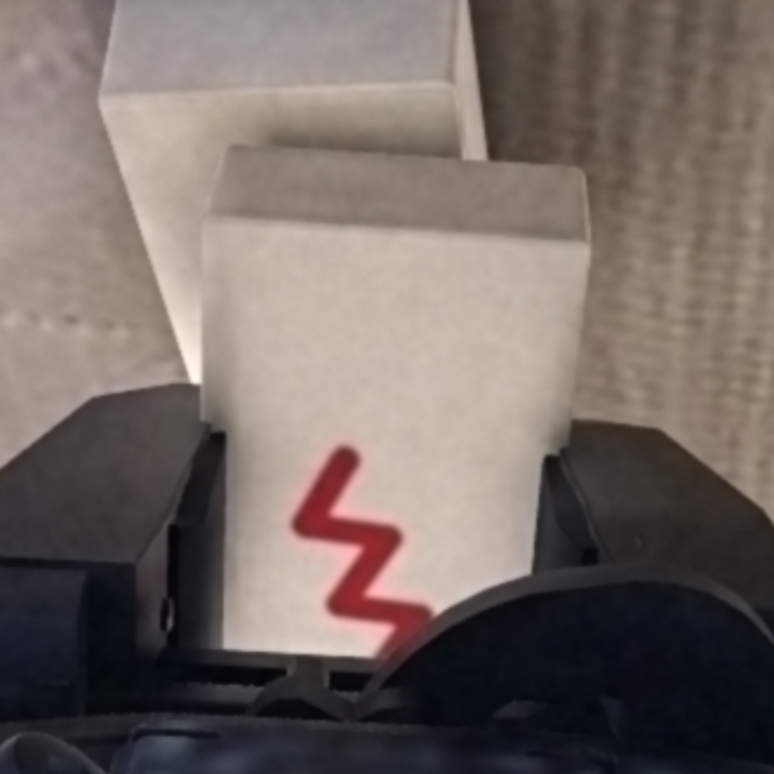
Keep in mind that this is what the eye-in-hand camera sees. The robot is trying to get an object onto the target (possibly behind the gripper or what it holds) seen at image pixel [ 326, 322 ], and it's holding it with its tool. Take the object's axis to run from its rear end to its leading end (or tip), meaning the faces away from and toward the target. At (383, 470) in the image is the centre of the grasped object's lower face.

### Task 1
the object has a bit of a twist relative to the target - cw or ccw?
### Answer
cw
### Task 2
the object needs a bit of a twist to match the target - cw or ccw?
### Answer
ccw
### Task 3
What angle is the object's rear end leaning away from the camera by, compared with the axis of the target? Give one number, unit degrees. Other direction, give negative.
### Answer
-26.2
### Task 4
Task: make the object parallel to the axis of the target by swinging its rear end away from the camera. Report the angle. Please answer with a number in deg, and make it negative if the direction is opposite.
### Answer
26.2
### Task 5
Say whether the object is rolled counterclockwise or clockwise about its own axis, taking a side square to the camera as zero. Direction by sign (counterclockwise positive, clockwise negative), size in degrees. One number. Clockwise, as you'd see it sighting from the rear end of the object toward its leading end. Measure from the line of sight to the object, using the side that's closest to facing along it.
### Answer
1.6
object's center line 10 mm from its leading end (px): (377, 530)
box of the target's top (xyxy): [89, 80, 514, 502]
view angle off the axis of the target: 52.8 degrees
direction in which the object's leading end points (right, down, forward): [0.11, -0.52, 0.85]
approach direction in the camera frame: [0.11, -0.84, 0.53]
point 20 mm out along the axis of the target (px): (307, 503)
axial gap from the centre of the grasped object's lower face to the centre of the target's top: 15.6 mm
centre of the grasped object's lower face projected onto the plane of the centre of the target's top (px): (394, 329)
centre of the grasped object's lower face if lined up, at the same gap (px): (311, 462)
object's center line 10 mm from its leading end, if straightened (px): (375, 567)
